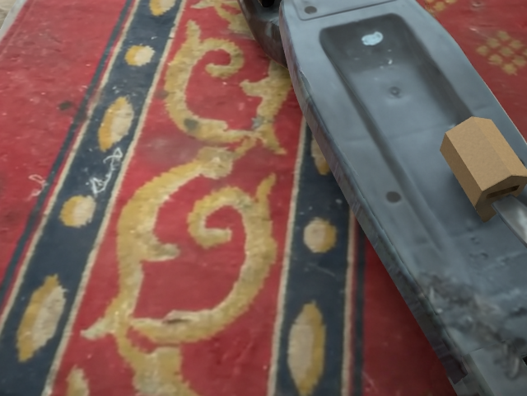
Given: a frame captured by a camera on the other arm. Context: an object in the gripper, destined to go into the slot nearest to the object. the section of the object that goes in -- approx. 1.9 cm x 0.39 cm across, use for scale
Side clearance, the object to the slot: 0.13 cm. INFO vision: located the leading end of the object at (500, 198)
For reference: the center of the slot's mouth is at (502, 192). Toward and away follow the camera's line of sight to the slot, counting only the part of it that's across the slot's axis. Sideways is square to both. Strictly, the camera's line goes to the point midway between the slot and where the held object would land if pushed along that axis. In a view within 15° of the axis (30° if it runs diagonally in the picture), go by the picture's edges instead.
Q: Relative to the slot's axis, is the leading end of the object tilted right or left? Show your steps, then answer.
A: Leading end at (500, 198)
20 mm back along its center line: (524, 223)
If it were straight, that would be at (518, 226)
The difference has a component of 6.7 px right
At about 1.85 px/mm, that's 6.7 / 1.85 = 3.6 mm
Its tail end leans asin(3.6 / 20) = 10° that way, so its leading end points left
=> Left
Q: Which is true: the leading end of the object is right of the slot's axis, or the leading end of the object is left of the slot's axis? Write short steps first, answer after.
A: Leading end at (500, 198), slot at (502, 192)
Gap along the axis ≈ 3.8 mm
Pushed straight in, it lands at (497, 193)
Its miss has a component of 4.9 px left
Scale that way ≈ 1.77 px/mm
Offset = 4.9 / 1.77 = 2.8 mm
=> Left
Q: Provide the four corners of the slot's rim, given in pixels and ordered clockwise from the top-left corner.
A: (487, 194), (520, 184), (516, 190), (484, 199)
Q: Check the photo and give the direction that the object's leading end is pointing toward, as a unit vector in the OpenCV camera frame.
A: [-0.44, -0.71, 0.54]
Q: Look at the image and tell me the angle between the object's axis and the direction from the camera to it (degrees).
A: 72
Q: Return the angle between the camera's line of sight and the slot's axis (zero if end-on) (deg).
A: 68
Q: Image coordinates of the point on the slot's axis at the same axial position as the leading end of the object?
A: (505, 197)
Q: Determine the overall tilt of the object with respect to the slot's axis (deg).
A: 11
